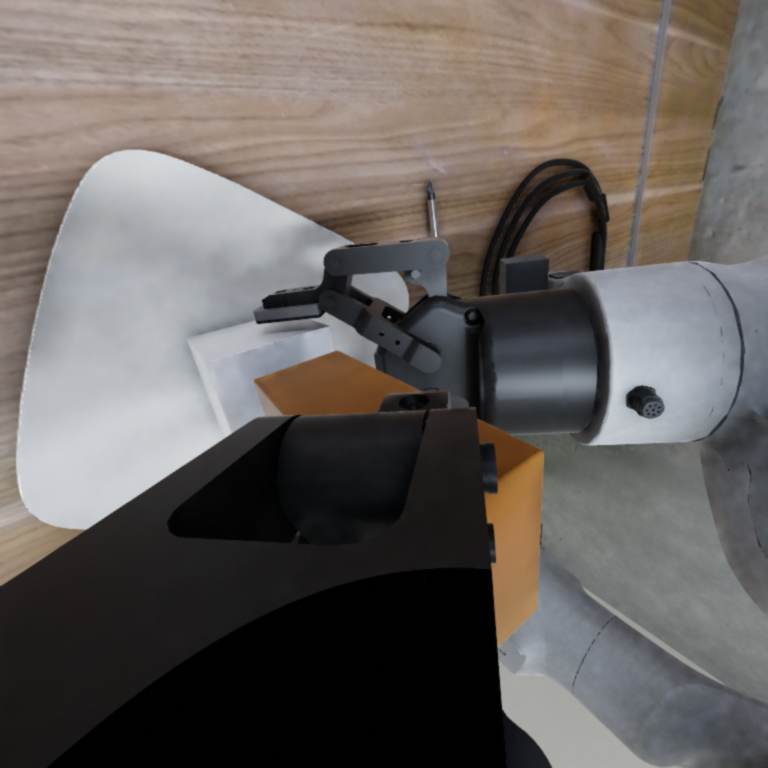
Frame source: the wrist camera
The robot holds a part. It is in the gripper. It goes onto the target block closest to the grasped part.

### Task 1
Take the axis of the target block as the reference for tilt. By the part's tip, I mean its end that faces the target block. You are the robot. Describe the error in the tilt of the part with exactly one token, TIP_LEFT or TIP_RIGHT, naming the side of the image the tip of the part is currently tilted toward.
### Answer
TIP_RIGHT
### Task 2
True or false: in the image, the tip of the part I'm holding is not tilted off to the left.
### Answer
True
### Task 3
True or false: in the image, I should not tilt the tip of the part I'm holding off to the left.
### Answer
False
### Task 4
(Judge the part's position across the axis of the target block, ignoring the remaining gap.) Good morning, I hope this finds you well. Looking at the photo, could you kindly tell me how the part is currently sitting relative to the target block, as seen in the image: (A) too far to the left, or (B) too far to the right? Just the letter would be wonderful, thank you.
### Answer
A
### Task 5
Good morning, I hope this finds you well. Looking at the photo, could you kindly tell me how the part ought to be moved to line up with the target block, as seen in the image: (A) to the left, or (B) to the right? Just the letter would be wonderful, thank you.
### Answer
B
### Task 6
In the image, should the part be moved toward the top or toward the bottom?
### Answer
Bottom
